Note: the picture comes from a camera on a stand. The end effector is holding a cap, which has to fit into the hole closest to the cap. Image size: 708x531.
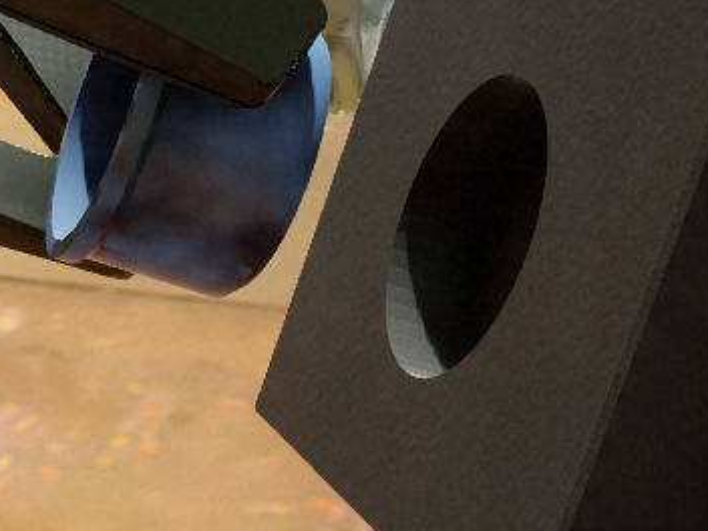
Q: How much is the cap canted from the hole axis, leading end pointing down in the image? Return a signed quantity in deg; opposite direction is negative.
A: 1

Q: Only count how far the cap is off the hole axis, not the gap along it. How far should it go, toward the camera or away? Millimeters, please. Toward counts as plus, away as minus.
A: +6.5 mm
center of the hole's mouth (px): [460, 225]
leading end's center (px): [273, 163]
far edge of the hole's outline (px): [403, 205]
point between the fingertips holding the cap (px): [219, 161]
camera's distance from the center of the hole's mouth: 16.4 cm
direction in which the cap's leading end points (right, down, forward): [0.87, 0.28, 0.40]
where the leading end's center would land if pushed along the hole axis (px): [437, 220]
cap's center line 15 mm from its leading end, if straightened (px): [145, 119]
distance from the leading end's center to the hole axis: 6.5 mm
